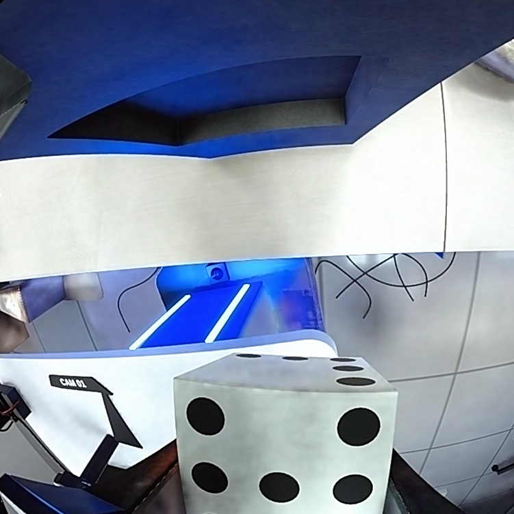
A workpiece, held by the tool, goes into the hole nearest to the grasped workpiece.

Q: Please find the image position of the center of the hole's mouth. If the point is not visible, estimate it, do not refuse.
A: (231, 115)

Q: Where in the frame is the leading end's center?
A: (291, 366)

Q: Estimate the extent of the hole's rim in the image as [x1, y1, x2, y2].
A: [43, 57, 393, 146]

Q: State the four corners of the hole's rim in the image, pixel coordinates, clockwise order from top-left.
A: (43, 138), (393, 57), (346, 125), (177, 146)

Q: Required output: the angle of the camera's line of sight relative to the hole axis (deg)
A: 77

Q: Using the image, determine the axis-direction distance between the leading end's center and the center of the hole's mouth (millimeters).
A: 78

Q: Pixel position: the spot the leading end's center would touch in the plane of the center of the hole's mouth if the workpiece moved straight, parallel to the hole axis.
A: (264, 114)

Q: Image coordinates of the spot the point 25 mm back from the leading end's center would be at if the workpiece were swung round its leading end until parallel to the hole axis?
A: (297, 415)

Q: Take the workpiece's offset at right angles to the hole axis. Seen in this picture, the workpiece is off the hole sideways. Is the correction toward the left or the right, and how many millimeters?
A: Toward the left, 8 mm

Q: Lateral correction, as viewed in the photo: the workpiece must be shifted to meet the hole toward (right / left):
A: Left

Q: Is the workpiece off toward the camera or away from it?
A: away

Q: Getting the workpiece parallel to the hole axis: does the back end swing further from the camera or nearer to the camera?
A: further
